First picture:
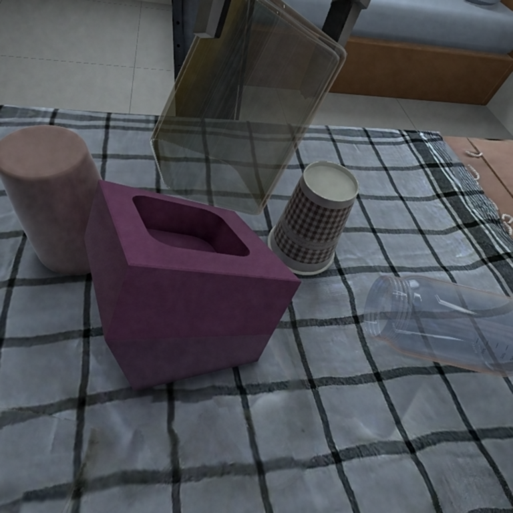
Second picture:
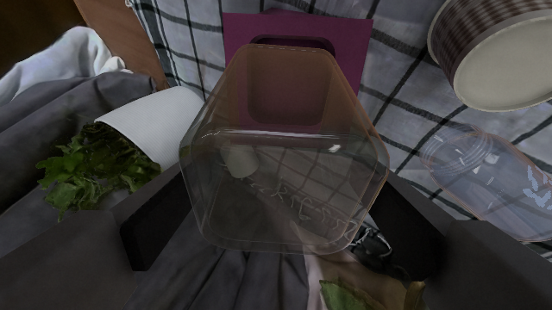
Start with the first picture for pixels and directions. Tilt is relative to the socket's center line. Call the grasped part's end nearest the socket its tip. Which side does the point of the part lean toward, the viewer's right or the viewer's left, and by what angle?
The viewer's left, 5°
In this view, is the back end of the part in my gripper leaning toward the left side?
No
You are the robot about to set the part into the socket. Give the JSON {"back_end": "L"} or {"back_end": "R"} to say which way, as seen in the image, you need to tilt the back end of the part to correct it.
{"back_end": "L"}
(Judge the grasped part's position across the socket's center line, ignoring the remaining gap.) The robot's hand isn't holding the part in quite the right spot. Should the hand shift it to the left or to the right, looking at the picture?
It should shift it to the right.
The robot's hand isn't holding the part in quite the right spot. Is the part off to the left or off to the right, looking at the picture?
It's off to the left.
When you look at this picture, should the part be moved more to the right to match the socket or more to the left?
right
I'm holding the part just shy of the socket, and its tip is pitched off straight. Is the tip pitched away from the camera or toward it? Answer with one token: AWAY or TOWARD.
AWAY
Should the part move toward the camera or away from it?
away
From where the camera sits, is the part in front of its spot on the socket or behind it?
in front
